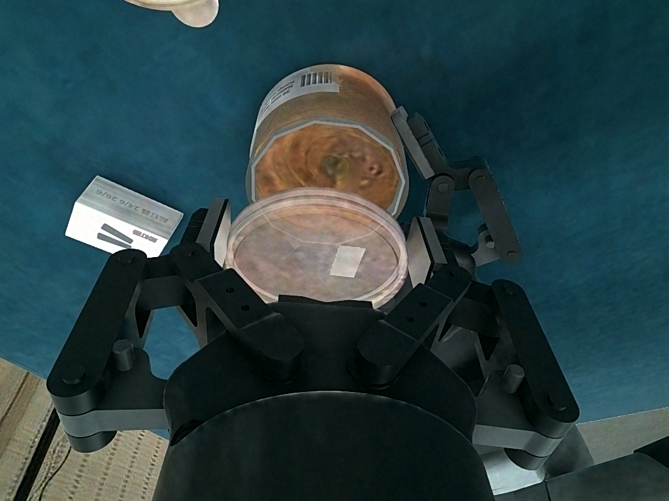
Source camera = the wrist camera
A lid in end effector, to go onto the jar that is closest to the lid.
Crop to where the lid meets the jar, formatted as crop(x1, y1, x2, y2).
crop(100, 40, 430, 370)
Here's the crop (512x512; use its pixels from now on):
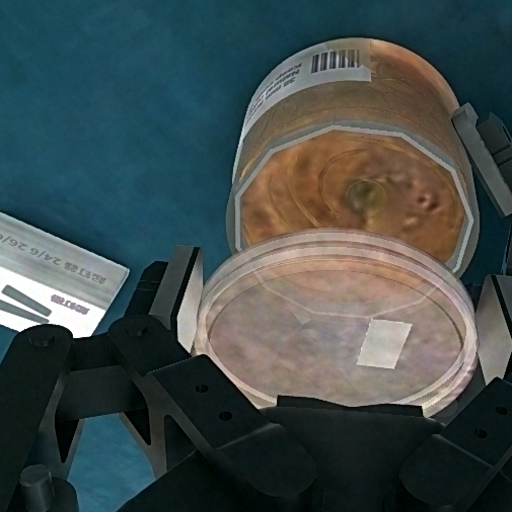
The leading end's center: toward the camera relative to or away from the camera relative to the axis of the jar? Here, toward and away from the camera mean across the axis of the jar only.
Away
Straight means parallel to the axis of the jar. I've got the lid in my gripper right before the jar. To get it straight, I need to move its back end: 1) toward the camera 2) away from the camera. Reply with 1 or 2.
1
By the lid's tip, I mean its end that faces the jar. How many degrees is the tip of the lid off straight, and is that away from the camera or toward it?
3.8°, toward the camera
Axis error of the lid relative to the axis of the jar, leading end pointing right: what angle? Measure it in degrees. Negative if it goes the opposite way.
+0.6
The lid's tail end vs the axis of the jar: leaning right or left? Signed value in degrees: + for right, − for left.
-0.6
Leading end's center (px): [336, 333]
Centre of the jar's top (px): [352, 234]
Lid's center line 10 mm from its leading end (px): [335, 358]
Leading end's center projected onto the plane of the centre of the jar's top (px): [338, 268]
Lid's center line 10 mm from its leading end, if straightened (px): [336, 356]
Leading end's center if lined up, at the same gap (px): [352, 298]
